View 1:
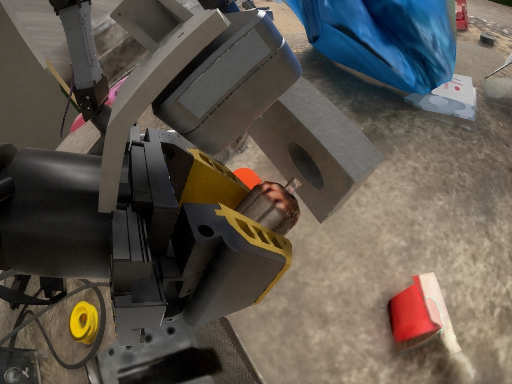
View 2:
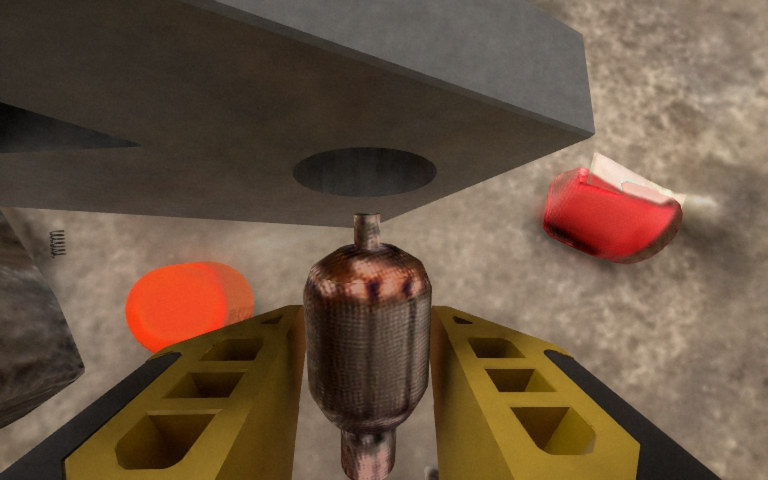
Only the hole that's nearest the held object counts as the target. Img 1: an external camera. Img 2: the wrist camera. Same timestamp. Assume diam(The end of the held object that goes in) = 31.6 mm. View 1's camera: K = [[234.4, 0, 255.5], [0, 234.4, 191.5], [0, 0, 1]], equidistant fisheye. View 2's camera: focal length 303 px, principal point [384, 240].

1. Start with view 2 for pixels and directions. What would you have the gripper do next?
Tilt the held object's rear end 20 deg toward the viewer, pivoting on its leading end. Shift the held object 7 mm toward the viewer. Then push it straight in.
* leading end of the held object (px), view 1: [298, 180]
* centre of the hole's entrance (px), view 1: [305, 165]
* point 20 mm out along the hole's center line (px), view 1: [277, 185]
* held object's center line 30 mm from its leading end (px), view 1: [264, 215]
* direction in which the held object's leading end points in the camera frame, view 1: [0.66, -0.73, -0.19]
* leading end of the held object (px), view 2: [366, 213]
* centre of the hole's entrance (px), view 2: [365, 177]
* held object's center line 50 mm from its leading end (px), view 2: [367, 382]
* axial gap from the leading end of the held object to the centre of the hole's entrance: 7 mm
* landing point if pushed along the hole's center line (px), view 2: [366, 186]
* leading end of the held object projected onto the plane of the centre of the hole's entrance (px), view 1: [307, 173]
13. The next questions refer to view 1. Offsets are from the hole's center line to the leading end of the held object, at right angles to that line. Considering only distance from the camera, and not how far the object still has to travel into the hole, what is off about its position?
It is too far from the camera
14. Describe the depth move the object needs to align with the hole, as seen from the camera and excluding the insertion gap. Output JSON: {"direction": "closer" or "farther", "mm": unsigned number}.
{"direction": "closer", "mm": 5}
